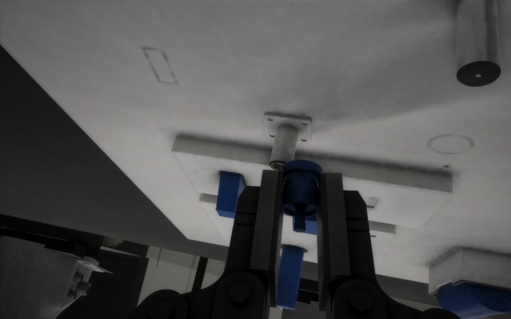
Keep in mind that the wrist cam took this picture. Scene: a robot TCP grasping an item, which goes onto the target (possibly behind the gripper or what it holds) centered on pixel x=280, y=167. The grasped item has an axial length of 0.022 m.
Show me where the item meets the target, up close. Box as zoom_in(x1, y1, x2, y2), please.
zoom_in(240, 140, 370, 270)
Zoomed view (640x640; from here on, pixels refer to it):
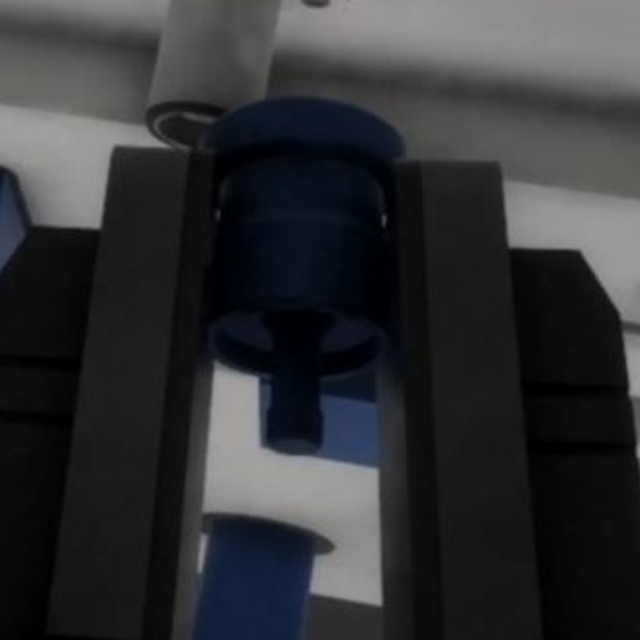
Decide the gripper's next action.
Tilt the item's rear end 7° to the left and 7° further from the camera, pivoting on its leading end. Move the item 7 mm to the left and 6 mm further from the camera. Then slide it straight on.
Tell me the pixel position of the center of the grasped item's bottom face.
(302, 145)
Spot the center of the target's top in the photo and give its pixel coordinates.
(199, 133)
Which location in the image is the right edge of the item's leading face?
(405, 153)
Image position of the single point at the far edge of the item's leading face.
(292, 194)
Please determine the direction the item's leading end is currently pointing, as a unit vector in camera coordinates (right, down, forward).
[0.08, -0.86, 0.51]
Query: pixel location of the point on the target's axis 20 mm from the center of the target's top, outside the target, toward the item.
(149, 395)
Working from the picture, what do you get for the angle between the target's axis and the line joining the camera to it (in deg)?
67°
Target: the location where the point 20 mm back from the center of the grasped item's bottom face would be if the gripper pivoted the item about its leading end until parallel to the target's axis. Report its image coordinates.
(255, 422)
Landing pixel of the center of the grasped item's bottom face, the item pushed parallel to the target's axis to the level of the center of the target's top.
(307, 118)
